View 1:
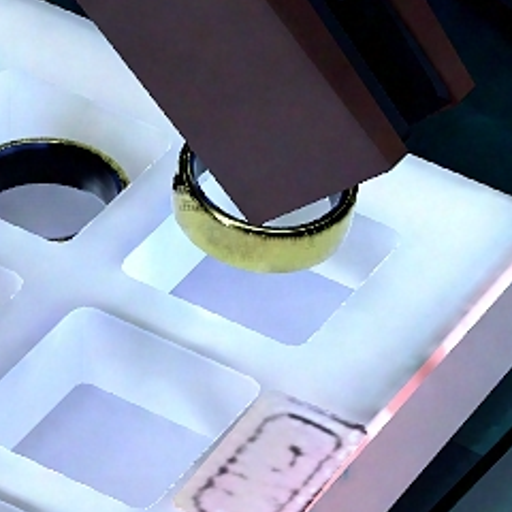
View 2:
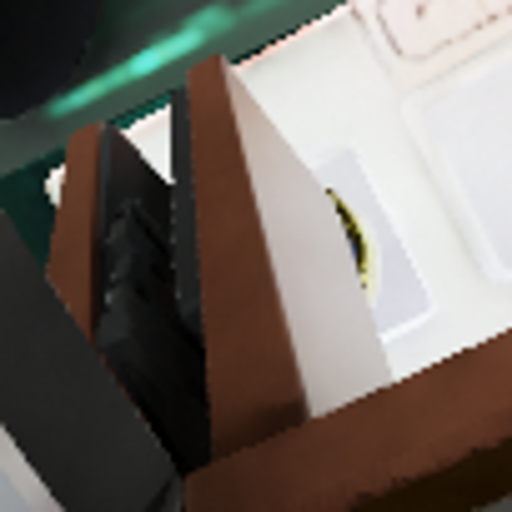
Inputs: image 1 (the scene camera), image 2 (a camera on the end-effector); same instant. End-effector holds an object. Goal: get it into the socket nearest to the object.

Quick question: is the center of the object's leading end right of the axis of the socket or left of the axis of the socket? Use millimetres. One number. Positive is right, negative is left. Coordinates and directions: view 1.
-0.7
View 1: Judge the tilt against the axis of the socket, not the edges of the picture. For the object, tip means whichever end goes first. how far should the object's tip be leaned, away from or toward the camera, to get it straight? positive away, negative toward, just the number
-4°
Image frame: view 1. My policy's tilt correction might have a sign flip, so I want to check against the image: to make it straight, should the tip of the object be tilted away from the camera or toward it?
The tip should be tilted toward the camera.
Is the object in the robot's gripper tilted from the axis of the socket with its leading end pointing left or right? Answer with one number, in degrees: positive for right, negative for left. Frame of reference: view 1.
-6
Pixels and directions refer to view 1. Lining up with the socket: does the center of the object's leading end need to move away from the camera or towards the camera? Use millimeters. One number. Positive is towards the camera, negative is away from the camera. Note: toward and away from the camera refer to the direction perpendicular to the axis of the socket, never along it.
-0.5
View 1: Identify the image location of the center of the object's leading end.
(260,212)
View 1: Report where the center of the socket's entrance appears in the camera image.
(263,252)
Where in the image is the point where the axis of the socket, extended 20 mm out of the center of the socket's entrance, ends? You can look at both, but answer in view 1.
(271,132)
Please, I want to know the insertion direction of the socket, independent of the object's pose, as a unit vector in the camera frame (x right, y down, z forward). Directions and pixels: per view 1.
[-0.09, 0.77, 0.64]
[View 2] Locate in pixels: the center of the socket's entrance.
(303,267)
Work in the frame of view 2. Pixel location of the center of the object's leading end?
(294,270)
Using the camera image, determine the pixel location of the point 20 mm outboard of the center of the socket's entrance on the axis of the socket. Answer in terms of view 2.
(258,277)
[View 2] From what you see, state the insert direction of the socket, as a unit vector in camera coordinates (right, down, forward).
[0.27, 0.00, 0.96]
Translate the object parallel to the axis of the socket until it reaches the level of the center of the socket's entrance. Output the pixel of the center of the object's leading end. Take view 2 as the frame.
(309,267)
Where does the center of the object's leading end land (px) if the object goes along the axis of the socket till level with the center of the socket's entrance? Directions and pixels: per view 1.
(257,254)
